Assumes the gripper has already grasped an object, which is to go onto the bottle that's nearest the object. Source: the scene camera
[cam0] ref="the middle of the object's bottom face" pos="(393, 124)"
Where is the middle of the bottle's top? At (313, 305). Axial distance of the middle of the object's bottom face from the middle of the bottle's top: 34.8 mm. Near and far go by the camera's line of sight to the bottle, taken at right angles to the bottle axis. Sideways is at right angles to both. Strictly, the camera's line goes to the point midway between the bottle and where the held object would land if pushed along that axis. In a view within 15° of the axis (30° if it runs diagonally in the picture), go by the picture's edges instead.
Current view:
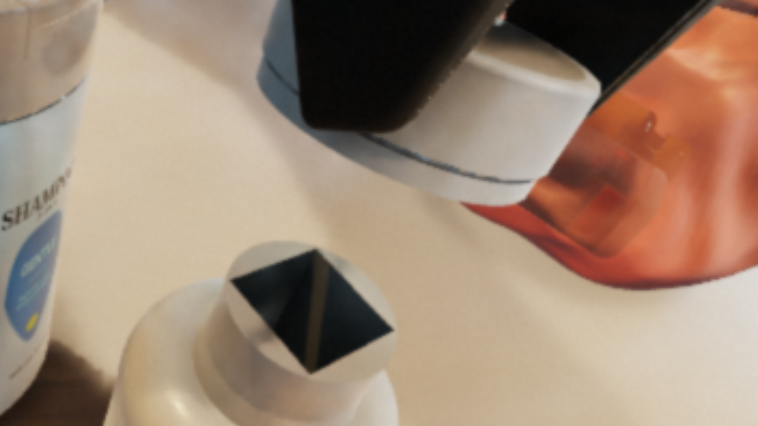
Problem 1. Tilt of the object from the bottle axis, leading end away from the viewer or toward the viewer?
toward

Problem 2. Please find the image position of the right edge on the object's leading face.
(528, 187)

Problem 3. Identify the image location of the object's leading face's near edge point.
(365, 167)

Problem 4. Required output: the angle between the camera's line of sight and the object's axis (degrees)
74

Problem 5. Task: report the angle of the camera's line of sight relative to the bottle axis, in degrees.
48

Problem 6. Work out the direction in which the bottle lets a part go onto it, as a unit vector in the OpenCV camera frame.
[-0.31, 0.64, 0.70]

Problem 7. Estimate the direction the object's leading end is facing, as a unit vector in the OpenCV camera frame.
[-0.33, 0.76, 0.57]

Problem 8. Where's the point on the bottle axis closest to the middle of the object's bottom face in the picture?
(413, 134)

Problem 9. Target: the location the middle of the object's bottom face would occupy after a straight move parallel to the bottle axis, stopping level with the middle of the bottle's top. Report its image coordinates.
(298, 297)
